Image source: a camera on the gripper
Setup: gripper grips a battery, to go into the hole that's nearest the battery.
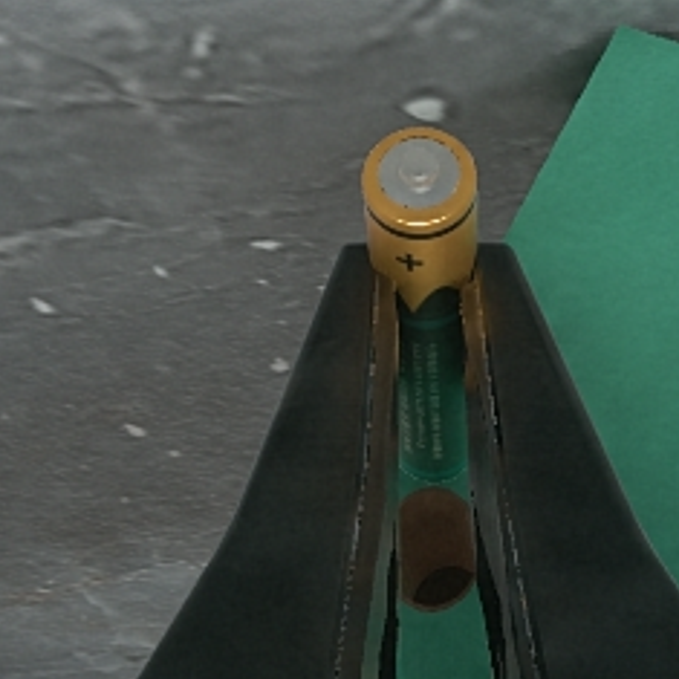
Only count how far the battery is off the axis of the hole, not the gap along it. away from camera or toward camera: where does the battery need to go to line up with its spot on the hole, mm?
toward camera, 3.4 mm
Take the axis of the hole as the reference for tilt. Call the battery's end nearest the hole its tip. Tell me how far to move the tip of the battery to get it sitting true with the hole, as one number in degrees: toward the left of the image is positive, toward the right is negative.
-5°
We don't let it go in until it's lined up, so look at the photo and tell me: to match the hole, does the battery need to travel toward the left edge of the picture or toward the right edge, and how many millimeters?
Toward the left edge, 3.3 mm
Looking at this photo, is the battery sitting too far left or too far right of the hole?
It's sitting too far right.
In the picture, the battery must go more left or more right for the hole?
More left
